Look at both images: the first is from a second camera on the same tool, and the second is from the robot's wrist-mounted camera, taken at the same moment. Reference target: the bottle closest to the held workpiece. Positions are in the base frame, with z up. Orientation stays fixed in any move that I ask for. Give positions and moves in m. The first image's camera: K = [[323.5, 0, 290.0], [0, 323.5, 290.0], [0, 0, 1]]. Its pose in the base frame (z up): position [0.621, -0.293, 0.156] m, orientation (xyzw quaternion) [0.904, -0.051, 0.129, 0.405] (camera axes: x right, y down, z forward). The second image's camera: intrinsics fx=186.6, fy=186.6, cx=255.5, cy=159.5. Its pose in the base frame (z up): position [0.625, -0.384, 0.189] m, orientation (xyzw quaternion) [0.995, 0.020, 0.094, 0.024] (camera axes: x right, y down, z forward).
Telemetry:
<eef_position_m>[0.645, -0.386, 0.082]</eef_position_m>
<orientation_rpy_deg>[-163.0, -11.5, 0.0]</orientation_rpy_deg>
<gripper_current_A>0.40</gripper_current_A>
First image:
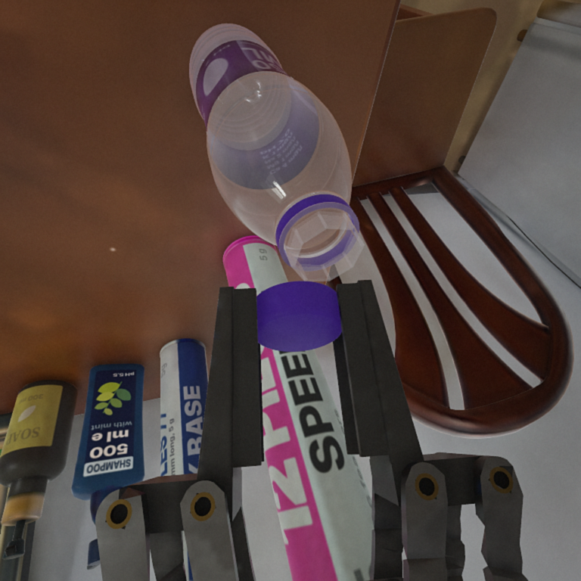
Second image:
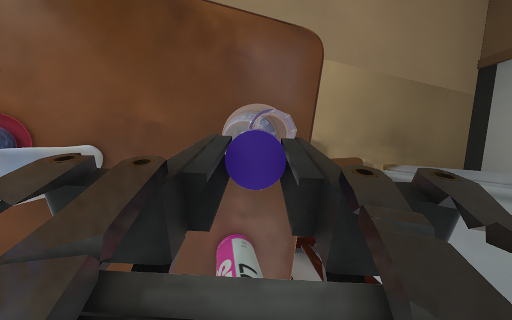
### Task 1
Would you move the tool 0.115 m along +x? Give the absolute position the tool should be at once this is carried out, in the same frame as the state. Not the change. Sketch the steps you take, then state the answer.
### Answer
Now at [0.645, -0.386, 0.082]
Move by [0.115, 0.000, 0.000]
x: 0.645 + 0.115 = 0.760
y: -0.386 + 0.000 = -0.386
z: 0.082 + 0.000 = 0.082
Answer: [0.760, -0.386, 0.082]
